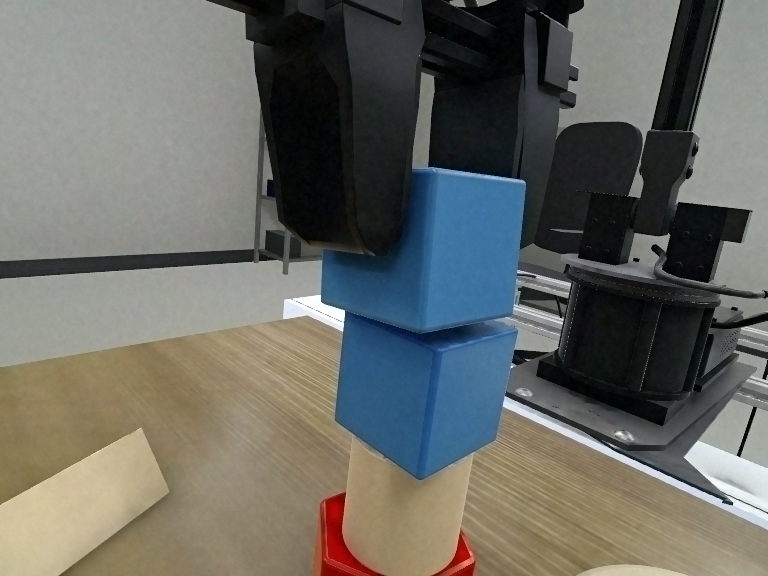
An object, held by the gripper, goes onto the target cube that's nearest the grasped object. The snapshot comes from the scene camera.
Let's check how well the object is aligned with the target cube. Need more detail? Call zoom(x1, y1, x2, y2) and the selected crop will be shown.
zoom(280, 50, 690, 460)
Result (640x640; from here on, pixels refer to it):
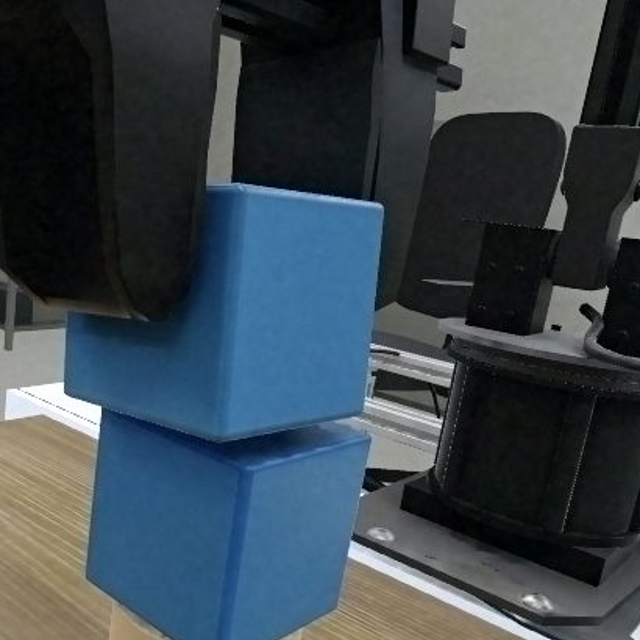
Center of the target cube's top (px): (236, 418)
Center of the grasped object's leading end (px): (212, 406)

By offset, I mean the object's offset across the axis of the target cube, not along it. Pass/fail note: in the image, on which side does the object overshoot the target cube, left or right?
Left
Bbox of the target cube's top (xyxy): [97, 382, 376, 469]

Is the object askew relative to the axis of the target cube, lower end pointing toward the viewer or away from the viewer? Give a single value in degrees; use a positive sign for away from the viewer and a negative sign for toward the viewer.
-4.1

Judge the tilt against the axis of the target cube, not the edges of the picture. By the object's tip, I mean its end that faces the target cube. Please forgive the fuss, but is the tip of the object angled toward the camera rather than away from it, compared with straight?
Yes
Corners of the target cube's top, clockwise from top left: (97, 402), (227, 382), (376, 434), (249, 469)
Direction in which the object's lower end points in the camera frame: [-0.06, 0.98, 0.16]

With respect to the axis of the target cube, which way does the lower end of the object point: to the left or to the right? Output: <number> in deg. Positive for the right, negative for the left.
3.4
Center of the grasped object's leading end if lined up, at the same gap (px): (238, 401)
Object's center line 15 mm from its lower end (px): (219, 297)

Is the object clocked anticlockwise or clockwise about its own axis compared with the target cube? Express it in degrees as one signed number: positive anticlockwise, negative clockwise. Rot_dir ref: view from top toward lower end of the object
-1.5
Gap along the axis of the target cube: 2.6 mm
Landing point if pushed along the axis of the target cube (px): (210, 424)

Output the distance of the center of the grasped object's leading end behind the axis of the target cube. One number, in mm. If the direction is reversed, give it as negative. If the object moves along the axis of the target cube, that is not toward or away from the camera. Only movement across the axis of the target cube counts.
-4.6

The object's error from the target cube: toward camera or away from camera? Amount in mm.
Toward camera, 4.6 mm.
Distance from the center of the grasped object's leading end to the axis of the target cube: 5.9 mm
